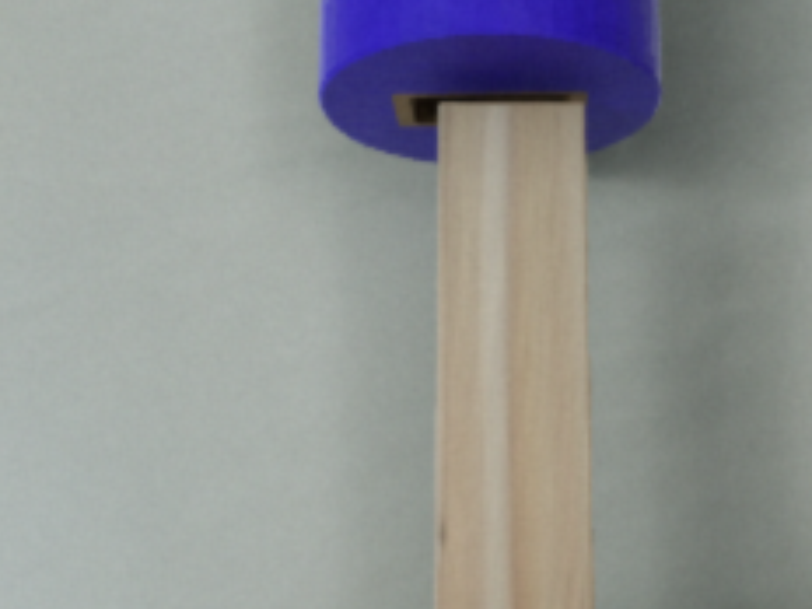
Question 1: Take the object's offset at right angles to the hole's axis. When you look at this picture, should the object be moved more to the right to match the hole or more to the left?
left
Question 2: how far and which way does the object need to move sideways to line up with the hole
2.6 mm left
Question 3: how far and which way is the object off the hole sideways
2.6 mm right
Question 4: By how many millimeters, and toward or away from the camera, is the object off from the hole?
6.4 mm toward the camera.
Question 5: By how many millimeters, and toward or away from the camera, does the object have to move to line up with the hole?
6.4 mm away from the camera.
